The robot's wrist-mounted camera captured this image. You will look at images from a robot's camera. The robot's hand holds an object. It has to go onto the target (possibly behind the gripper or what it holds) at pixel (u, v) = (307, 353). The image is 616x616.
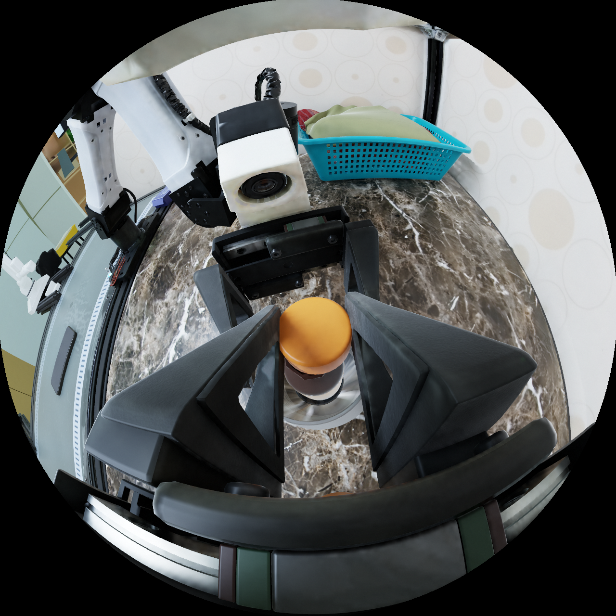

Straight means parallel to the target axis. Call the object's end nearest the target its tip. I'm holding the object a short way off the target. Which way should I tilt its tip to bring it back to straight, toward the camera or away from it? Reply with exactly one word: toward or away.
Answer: away
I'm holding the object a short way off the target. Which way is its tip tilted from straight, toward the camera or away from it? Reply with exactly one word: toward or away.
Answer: toward
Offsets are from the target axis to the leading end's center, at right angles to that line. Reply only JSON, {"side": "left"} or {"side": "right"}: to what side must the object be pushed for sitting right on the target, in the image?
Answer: {"side": "left"}
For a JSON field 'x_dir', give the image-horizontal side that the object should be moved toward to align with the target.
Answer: left
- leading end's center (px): [316, 340]
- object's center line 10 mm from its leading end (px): [313, 331]
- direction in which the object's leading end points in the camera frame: [0.14, 0.52, 0.84]
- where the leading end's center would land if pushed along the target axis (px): [318, 350]
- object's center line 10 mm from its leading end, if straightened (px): [314, 333]
